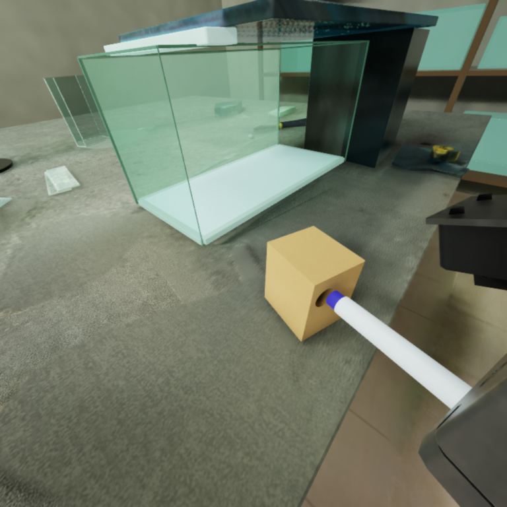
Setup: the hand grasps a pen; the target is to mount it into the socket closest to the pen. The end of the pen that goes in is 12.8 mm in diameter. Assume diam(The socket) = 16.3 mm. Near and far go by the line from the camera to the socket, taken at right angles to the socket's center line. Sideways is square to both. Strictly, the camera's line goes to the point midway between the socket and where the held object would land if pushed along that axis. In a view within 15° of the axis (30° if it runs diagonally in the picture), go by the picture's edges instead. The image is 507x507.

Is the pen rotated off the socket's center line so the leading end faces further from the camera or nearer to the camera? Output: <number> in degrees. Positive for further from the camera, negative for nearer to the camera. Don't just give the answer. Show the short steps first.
If it were straight, the pen would be seen about 68° from end-on
It's seen about 62° from end-on
Its tail end leans 68 - 62 = 6° nearer to the camera, so its leading end points further from the camera
Answer: 6
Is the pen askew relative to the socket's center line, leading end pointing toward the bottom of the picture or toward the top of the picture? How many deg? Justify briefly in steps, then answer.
Leading end at [332, 297]
50 mm back along its center line: [405, 355]
If it were straight, that would be at [402, 360]
The difference has a component of 6.1 px toward the top of the picture
At about 1.97 px/mm, that's 6.1 / 1.97 = 3.1 mm
Its tail end leans asin(3.1 / 50) = 4° that way, so its leading end points toward the bottom of the picture
Answer: Down, 4°
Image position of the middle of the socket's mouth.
[324, 297]
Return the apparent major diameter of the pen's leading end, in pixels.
17 px
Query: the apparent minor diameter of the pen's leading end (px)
8 px
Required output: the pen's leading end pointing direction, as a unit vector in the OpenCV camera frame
[-0.49, -0.45, 0.75]
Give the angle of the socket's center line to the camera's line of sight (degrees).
67°
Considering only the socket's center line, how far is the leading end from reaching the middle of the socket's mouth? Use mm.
3.5 mm
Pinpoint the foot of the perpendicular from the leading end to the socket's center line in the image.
[328, 301]
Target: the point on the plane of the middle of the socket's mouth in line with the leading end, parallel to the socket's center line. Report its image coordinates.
[328, 293]
